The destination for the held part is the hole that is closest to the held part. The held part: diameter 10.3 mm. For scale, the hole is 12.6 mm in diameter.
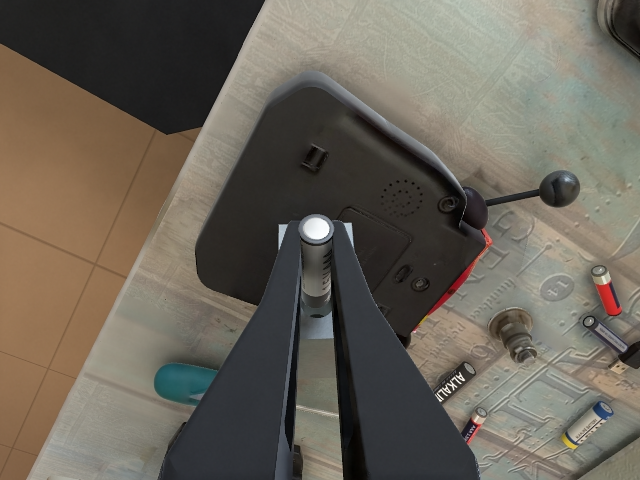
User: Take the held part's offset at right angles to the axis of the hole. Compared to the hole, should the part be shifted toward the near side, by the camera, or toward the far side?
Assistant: Toward the far side, 3 mm.
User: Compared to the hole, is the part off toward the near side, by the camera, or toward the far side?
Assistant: Toward the near side, 3 mm.
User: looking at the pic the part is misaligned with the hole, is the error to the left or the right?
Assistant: to the left
